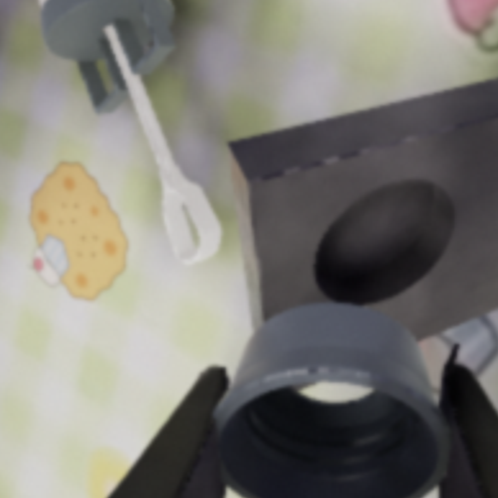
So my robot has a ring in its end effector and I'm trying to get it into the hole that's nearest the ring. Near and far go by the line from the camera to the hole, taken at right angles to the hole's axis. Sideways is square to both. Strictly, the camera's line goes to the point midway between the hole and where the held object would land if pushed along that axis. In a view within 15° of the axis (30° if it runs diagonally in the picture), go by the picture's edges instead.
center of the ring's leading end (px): (333, 367)
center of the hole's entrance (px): (387, 245)
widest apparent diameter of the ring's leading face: 184 px
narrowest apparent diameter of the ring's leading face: 126 px
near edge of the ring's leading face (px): (299, 303)
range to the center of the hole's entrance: 13.0 cm
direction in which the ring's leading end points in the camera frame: [0.02, -0.49, 0.87]
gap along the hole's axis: 24.4 mm
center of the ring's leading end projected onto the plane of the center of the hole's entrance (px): (284, 269)
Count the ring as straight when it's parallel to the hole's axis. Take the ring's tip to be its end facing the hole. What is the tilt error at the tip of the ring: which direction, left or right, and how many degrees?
Right, 23°
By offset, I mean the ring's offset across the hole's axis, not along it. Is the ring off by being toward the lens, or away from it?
Toward the lens, 11.5 mm.
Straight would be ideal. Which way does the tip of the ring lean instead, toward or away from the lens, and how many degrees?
Away from the lens, 14°
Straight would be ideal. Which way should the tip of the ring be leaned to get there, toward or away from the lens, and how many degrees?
Toward the lens, 14°
